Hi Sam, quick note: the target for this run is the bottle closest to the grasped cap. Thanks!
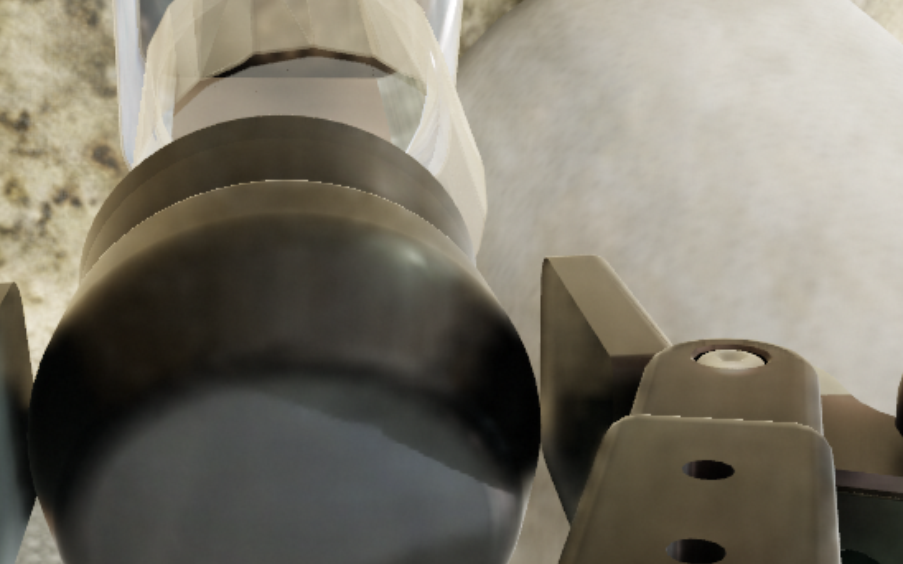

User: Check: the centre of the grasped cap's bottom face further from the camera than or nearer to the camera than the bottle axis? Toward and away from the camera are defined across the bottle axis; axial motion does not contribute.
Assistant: further
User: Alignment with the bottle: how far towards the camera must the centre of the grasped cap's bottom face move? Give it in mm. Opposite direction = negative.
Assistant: 5.9
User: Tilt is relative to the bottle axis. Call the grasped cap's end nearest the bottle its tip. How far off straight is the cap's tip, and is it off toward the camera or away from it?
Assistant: 2.0°, toward the camera
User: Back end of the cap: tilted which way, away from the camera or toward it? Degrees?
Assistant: Away from the camera, 2.0°
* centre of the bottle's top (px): (309, 225)
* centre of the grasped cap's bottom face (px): (279, 293)
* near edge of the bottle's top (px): (296, 57)
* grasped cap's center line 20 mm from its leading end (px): (284, 395)
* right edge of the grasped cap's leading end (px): (476, 277)
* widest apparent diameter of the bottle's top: 353 px
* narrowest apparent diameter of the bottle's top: 308 px
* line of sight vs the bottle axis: 28.9 deg
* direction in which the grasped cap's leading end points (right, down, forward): [-0.06, -0.57, 0.82]
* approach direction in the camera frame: [-0.07, -0.54, 0.84]
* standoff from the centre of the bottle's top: 5.5 mm
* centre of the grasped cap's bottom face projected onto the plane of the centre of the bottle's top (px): (277, 269)
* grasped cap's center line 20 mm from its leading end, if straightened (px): (285, 390)
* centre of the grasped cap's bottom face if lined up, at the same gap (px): (311, 247)
